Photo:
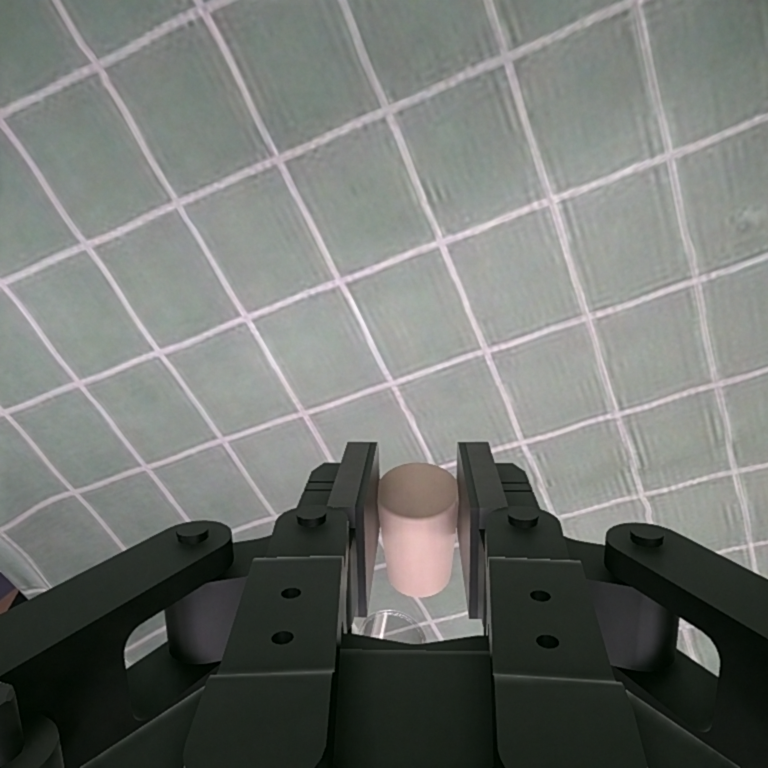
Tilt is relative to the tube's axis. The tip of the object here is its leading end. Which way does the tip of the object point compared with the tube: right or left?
Right
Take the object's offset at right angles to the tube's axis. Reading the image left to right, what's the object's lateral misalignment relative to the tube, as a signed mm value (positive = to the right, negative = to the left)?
+2 mm
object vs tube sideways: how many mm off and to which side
2 mm, right
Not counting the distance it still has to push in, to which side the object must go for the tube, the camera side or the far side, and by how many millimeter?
To the far side, 3 mm.
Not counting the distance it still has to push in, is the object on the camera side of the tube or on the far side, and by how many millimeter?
On the camera side, 3 mm.
